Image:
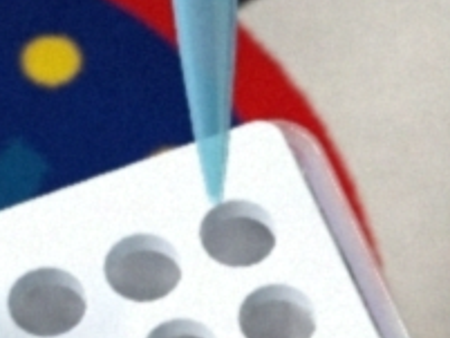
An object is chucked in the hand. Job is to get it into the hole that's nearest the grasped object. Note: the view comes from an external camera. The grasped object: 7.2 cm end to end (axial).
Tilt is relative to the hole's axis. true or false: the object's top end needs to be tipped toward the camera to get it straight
true
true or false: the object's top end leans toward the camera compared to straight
false
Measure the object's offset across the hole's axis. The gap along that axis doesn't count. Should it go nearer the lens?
Yes
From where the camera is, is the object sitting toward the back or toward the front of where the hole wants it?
back
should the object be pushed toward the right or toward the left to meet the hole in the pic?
toward the right
